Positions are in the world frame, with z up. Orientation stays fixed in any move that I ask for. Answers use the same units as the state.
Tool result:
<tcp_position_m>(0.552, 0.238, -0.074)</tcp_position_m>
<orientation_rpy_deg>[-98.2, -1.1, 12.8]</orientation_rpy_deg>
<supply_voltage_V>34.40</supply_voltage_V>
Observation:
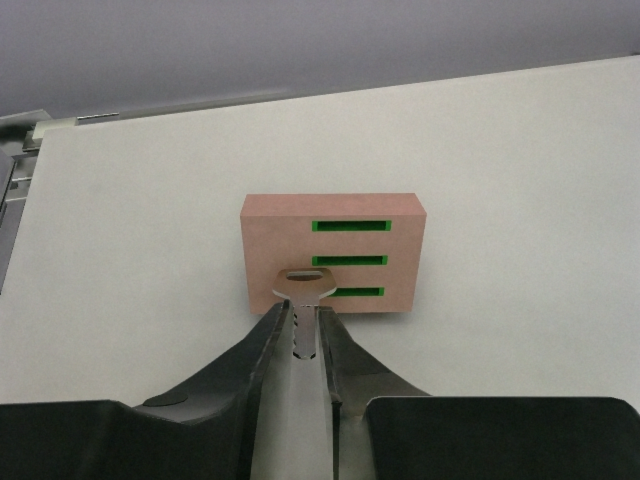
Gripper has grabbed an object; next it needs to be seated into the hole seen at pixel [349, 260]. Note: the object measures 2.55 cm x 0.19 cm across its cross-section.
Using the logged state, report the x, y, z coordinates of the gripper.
(0.552, 0.238, -0.074)
